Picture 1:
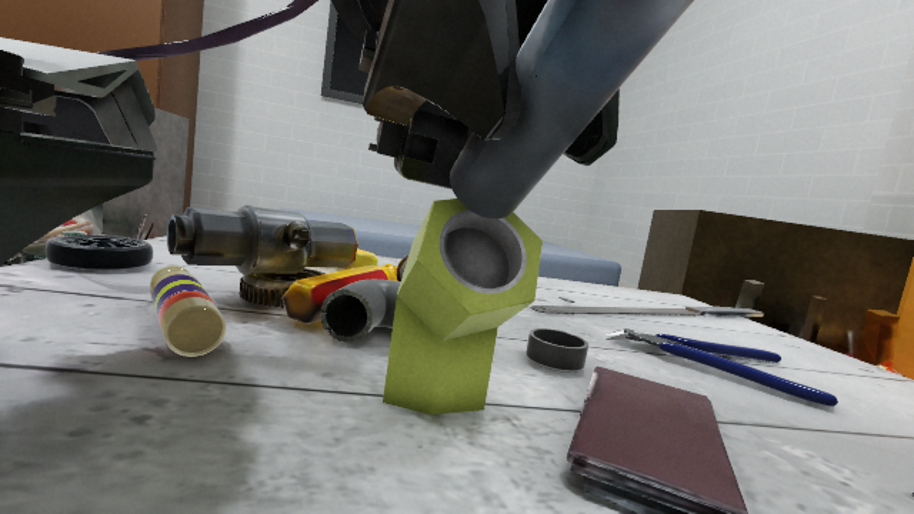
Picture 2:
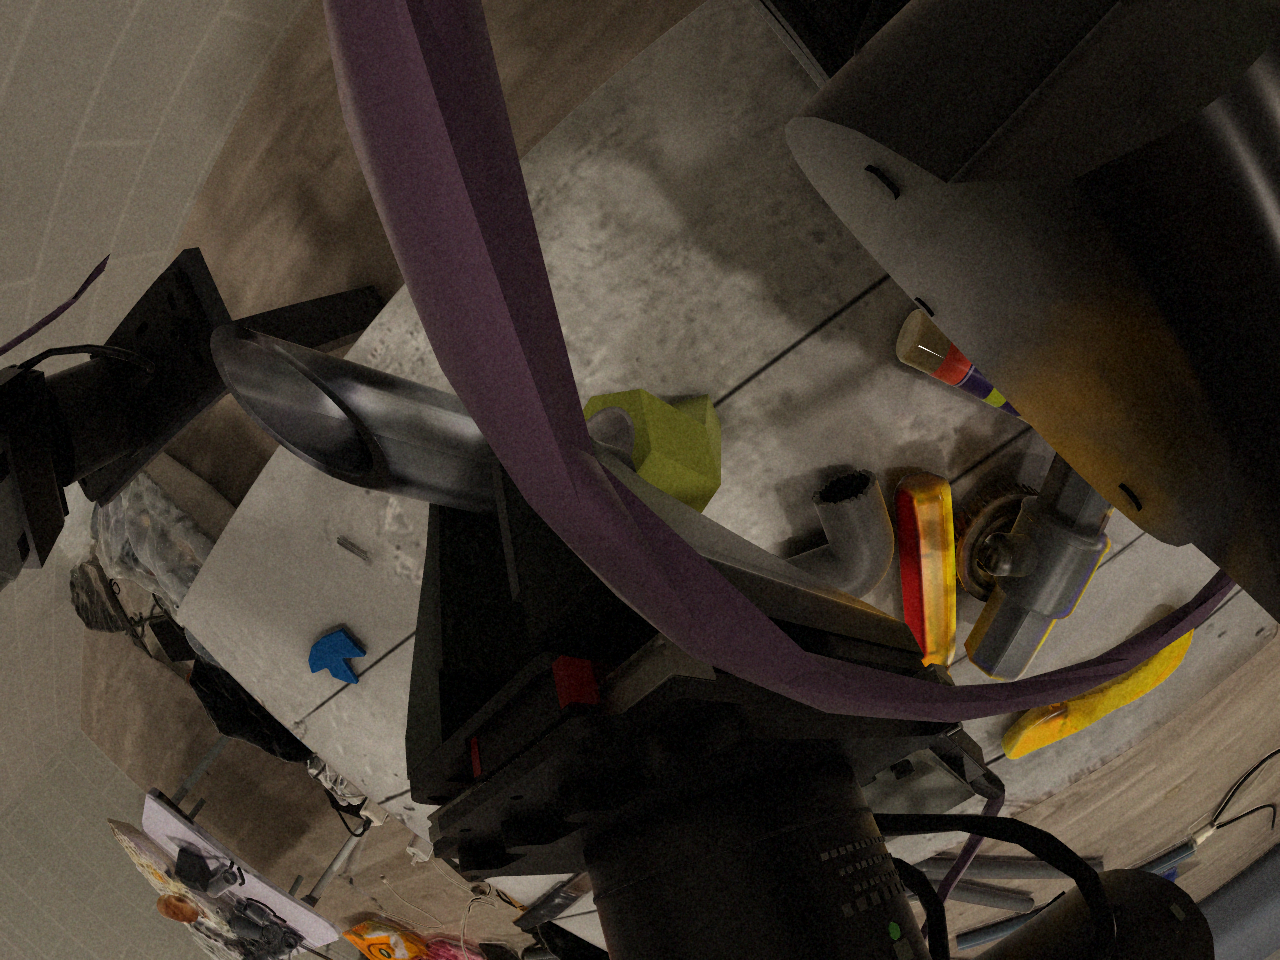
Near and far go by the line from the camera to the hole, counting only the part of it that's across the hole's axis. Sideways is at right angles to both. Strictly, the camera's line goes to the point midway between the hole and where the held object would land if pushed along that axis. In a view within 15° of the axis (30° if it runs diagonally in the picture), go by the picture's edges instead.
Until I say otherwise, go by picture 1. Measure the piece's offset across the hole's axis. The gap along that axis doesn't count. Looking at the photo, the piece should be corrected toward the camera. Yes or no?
Yes

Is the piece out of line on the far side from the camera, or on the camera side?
On the far side from the camera, 16.7 mm.

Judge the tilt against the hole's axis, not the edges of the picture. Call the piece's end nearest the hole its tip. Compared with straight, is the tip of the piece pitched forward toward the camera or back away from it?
The tip is pitched forward toward the camera.

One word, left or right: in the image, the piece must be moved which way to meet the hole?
right

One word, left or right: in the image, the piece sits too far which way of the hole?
left
